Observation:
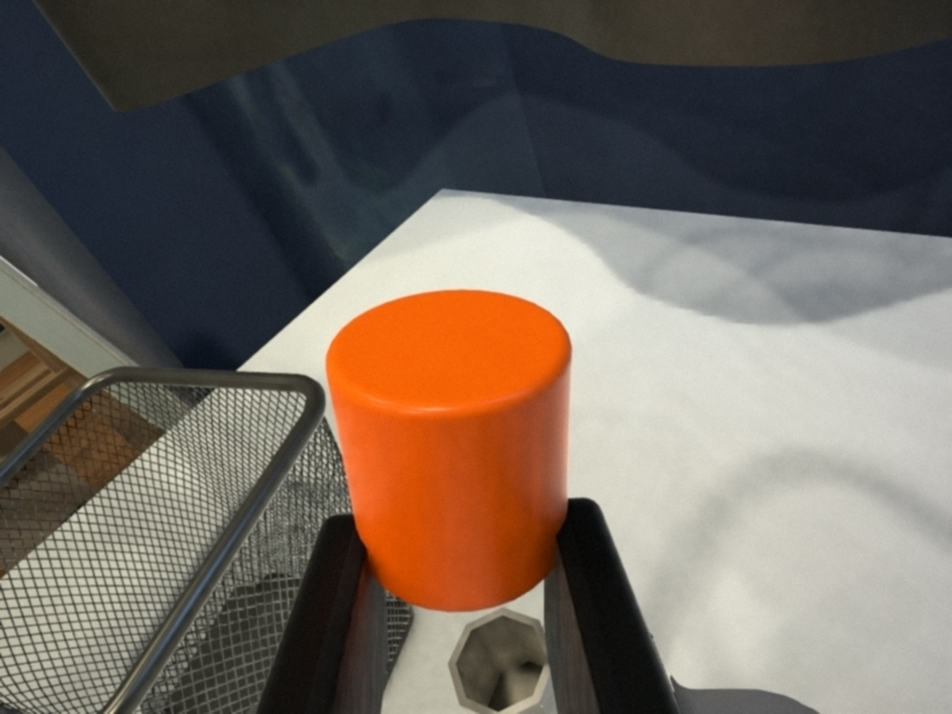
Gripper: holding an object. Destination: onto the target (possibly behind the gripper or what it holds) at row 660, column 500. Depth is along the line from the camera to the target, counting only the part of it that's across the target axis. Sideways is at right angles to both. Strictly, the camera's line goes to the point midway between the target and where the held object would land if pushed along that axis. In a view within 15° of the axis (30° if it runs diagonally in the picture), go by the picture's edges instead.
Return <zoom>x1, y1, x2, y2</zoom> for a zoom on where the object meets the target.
<zoom>240, 214, 740, 714</zoom>
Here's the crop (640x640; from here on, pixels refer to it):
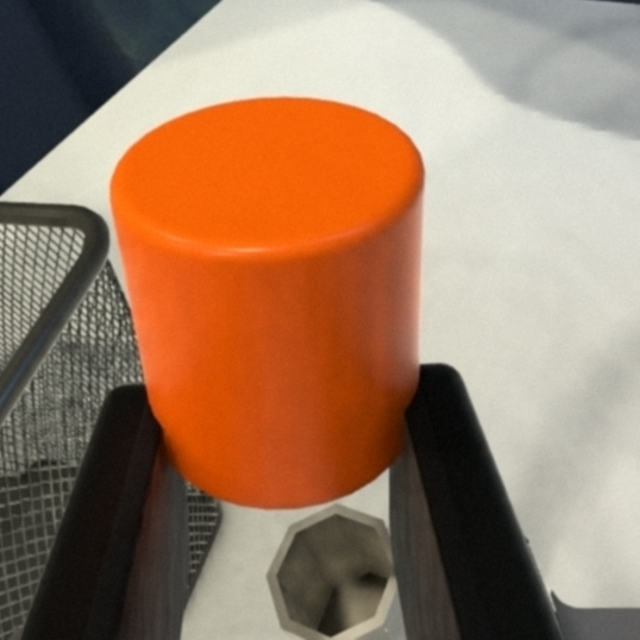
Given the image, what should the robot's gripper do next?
Tilt the object's tail end 18 deg left and 3 deg towards the camera, pivoting on its lower end. Shift the object 0.005 m left and 0.008 m away from the camera. Then guide it straight on.
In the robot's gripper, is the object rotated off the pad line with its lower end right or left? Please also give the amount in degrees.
right, 1 deg
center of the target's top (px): [333, 572]
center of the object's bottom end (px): [286, 405]
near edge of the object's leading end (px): [352, 500]
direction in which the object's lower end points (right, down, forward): [0.05, 0.86, 0.51]
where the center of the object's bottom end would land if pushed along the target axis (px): [396, 599]
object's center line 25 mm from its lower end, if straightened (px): [183, 224]
